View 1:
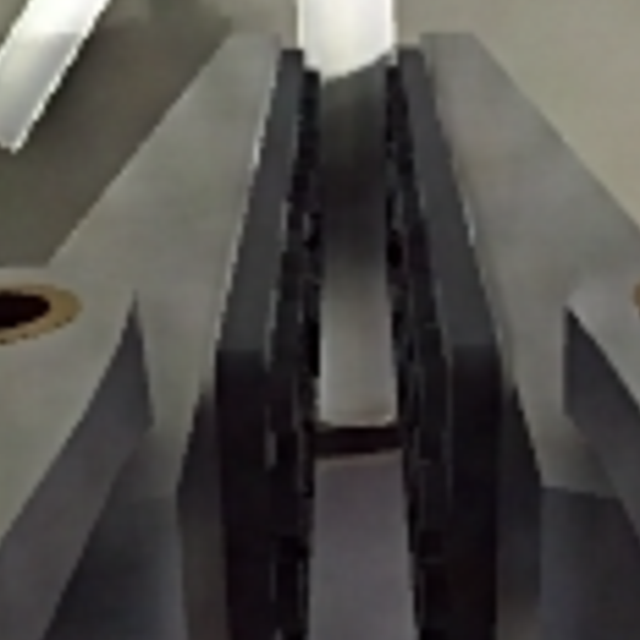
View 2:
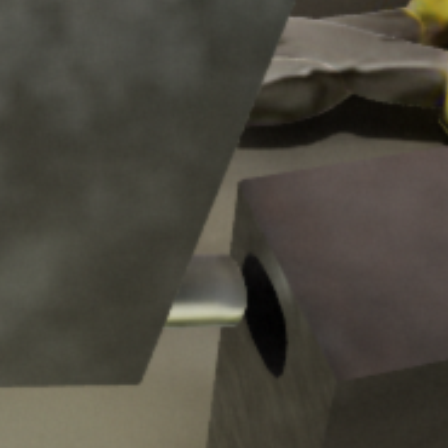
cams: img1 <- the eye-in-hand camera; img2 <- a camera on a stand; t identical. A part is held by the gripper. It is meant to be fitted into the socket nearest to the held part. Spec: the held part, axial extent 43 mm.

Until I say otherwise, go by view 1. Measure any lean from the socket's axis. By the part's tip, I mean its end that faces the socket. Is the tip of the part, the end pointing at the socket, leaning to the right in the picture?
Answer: No
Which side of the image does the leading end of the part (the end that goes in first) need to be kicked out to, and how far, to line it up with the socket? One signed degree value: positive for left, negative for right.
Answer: -3°
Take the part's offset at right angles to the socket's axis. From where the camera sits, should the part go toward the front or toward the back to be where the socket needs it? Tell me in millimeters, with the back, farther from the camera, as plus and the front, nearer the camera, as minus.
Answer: +4.2 mm
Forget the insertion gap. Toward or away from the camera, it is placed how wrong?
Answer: Too much toward the camera
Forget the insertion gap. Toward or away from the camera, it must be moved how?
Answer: Away from the camera
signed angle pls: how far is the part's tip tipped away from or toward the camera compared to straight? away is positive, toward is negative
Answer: +8°
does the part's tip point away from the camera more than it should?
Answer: yes
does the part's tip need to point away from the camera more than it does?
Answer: no
